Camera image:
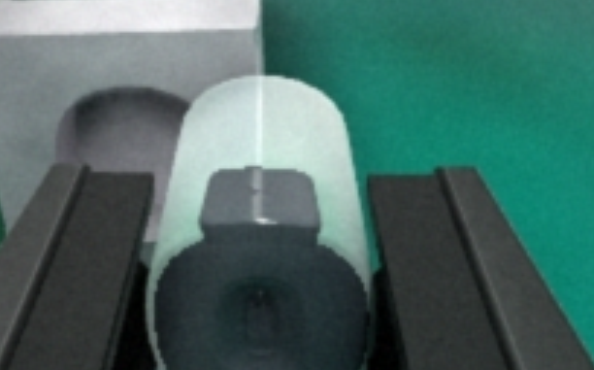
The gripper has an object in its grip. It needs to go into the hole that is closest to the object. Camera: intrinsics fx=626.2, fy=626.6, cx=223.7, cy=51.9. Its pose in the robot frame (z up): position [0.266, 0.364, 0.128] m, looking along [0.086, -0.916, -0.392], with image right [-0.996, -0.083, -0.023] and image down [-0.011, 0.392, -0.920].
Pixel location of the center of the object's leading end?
(263, 158)
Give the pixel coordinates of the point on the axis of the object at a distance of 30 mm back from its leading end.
(260, 296)
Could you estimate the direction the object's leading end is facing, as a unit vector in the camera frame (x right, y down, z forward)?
[0.07, -0.39, 0.92]
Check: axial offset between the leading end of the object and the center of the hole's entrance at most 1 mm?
Yes
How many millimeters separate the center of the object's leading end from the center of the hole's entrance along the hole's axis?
0.3 mm
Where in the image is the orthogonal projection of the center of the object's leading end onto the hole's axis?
(137, 169)
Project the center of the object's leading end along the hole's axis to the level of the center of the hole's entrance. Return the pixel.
(263, 157)
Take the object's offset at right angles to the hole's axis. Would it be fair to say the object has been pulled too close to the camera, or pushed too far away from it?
pulled
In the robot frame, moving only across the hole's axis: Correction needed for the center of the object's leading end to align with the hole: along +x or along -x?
+x
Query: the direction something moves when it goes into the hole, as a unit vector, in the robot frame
[0.00, -1.00, 0.00]
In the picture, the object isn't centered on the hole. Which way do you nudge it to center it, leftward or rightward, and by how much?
Leftward, 19.8 mm
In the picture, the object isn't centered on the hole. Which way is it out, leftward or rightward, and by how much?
Rightward, 19.8 mm
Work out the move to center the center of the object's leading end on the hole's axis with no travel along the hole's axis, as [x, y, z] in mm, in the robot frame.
[20.9, 0.0, -2.7]
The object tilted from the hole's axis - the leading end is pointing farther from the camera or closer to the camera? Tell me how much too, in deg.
0°
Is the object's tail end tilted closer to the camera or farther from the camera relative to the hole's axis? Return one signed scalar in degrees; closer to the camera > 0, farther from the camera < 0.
0
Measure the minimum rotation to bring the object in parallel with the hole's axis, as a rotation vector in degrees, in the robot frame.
[0, 0, -1]
